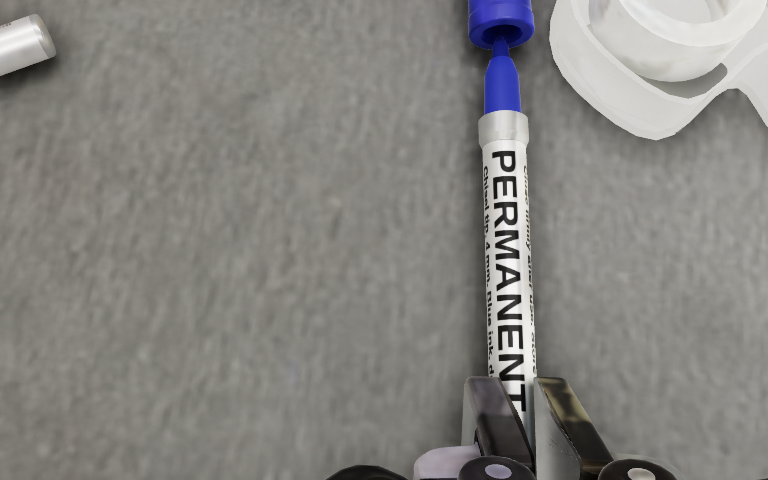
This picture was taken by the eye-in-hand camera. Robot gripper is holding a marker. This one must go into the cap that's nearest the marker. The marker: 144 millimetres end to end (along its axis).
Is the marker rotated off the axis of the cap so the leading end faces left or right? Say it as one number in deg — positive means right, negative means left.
2

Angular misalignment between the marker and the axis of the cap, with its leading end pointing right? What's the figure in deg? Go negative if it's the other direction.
2

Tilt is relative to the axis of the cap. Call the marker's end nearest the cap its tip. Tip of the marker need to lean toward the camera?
Yes

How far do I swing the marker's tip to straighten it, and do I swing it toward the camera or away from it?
5°, toward the camera
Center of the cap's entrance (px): x=501, y=35
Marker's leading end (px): x=499, y=36
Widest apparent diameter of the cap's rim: 40 px
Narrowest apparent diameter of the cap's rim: 19 px
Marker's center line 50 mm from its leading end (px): x=507, y=230
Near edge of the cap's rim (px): x=500, y=25
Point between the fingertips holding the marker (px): x=514, y=420
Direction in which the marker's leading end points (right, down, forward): [0.01, -0.95, 0.32]

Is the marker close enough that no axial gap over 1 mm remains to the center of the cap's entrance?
Yes
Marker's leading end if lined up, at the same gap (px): x=501, y=36
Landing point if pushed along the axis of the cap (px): x=499, y=35
